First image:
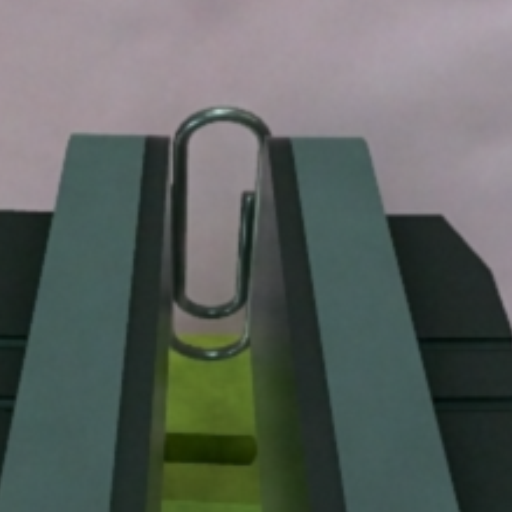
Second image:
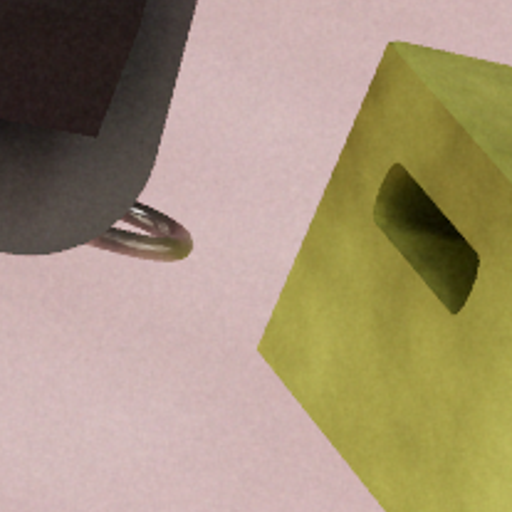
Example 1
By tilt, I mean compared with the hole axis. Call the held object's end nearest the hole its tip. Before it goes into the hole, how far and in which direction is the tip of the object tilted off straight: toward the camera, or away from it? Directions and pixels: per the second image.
12° toward the camera
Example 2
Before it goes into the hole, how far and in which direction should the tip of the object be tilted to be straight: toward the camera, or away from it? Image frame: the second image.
12° away from the camera
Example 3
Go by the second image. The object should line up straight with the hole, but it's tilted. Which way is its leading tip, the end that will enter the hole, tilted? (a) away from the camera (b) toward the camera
b
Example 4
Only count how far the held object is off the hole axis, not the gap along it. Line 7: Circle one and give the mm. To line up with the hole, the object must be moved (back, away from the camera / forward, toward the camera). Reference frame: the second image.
Forward, toward the camera, 2.8 mm
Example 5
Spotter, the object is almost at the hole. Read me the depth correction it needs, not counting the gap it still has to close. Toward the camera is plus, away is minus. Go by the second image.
+2.8 mm
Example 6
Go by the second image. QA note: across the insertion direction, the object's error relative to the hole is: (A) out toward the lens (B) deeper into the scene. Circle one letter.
B
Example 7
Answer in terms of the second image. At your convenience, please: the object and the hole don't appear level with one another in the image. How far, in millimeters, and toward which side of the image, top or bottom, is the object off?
Toward the bottom, 2.2 mm
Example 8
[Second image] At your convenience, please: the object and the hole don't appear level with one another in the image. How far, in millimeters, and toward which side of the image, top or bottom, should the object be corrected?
Toward the top, 2.2 mm
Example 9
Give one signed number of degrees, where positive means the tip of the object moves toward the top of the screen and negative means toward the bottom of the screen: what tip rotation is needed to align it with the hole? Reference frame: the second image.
3
